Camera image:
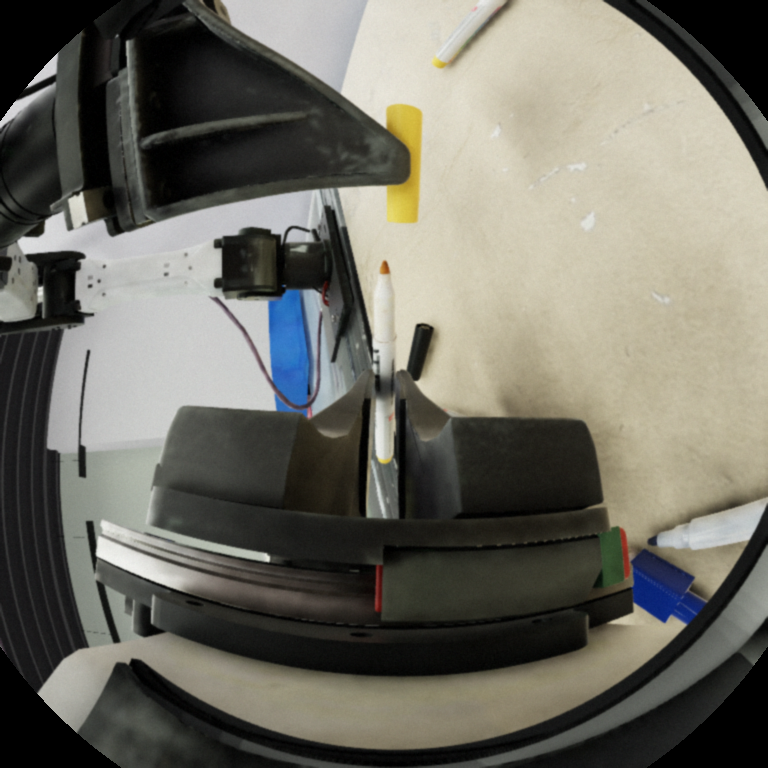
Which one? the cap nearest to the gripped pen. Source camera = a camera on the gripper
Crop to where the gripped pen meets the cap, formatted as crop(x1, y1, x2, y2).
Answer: crop(300, 180, 470, 350)
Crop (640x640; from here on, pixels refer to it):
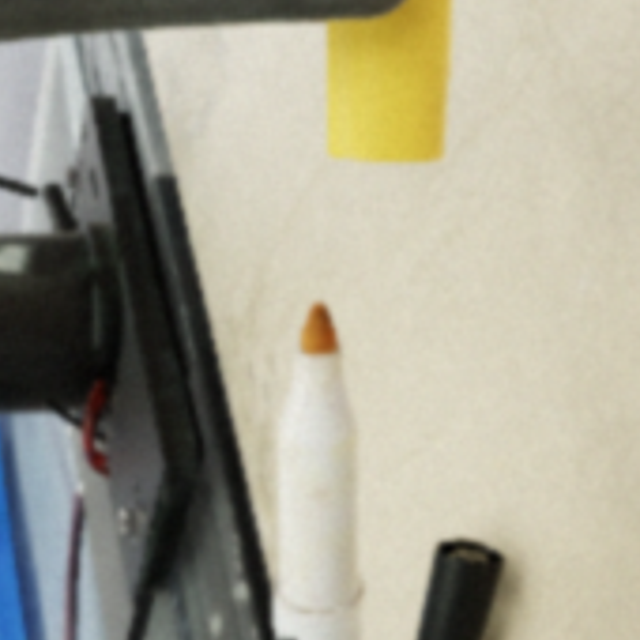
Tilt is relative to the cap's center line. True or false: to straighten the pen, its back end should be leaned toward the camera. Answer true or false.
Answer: true
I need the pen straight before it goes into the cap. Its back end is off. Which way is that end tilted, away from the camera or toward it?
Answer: Away from the camera.
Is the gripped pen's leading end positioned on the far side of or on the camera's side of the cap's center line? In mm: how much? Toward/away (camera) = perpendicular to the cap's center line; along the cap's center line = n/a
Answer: Unclear from this view: somewhere between 13.0 mm to the camera's side and 1.0 mm to the far side. A closer look or another angle would help.
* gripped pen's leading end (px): (319, 303)
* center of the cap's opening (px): (386, 155)
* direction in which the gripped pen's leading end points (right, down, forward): [0.00, -0.67, -0.74]
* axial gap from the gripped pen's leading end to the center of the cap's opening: 13.3 mm
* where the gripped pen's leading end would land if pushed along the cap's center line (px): (319, 161)
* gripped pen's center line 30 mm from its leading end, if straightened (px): (318, 590)
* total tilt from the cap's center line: 12 deg
